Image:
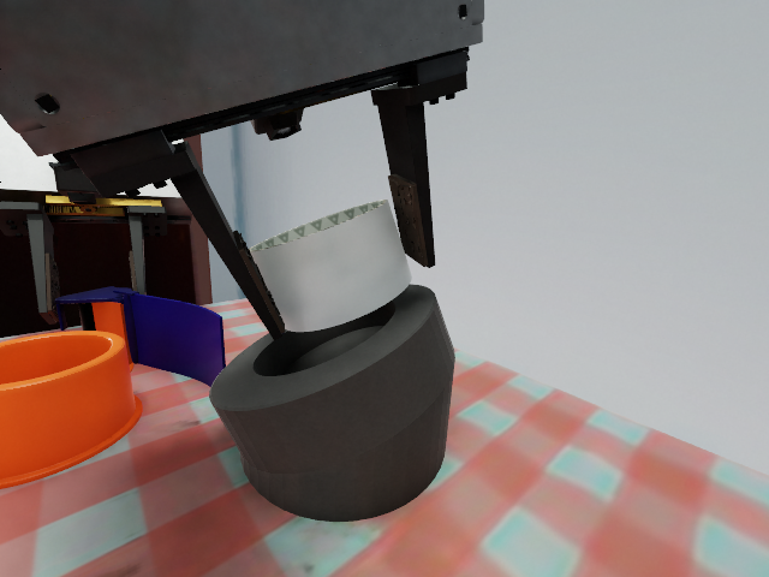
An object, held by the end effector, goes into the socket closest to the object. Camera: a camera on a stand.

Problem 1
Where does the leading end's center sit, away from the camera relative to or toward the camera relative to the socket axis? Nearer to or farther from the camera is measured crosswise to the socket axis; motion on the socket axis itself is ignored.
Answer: Away
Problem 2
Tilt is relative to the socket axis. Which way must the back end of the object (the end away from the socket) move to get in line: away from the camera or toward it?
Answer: Away from the camera
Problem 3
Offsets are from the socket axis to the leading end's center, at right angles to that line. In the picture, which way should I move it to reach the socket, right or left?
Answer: left
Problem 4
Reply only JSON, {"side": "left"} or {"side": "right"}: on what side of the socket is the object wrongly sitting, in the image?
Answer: {"side": "right"}
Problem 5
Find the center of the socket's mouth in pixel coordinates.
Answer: x=325, y=331
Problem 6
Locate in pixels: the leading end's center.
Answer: x=346, y=295
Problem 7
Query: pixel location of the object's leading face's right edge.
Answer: x=407, y=270
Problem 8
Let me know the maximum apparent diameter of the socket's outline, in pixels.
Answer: 156 px
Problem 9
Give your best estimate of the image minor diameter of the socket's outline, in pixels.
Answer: 46 px
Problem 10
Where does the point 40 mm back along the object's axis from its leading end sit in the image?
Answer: x=321, y=231
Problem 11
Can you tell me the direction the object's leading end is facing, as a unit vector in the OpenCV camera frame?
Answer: [0.32, 0.89, 0.32]
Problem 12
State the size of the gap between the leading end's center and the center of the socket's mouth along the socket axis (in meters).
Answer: 0.0120 m
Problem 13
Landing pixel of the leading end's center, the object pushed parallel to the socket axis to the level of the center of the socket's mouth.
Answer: x=354, y=313
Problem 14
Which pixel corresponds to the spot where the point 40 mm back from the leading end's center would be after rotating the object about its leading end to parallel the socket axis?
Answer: x=319, y=231
